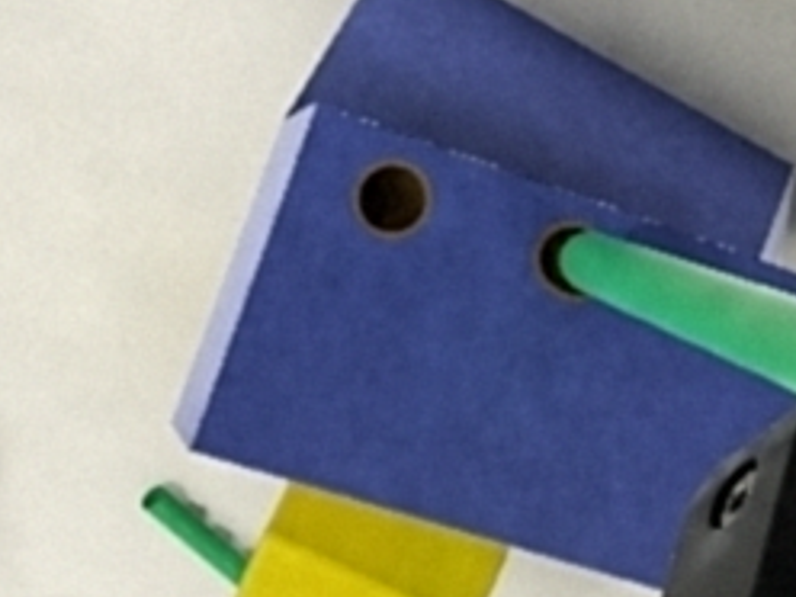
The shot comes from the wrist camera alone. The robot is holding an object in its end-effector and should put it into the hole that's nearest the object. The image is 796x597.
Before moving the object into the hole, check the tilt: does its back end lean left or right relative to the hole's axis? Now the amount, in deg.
Left, 2°

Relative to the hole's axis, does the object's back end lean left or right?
Left

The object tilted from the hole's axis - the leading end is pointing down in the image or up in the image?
Up

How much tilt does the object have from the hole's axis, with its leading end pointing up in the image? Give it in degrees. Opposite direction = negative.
+5
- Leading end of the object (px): (591, 261)
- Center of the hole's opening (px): (575, 261)
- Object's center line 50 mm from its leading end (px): (693, 302)

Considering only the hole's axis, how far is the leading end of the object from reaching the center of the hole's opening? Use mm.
Unclear from nearly end-on: probably 0 to 19 mm. A side view would help.
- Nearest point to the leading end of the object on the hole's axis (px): (592, 261)
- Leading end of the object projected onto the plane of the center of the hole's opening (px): (574, 261)
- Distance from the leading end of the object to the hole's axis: 0.2 mm
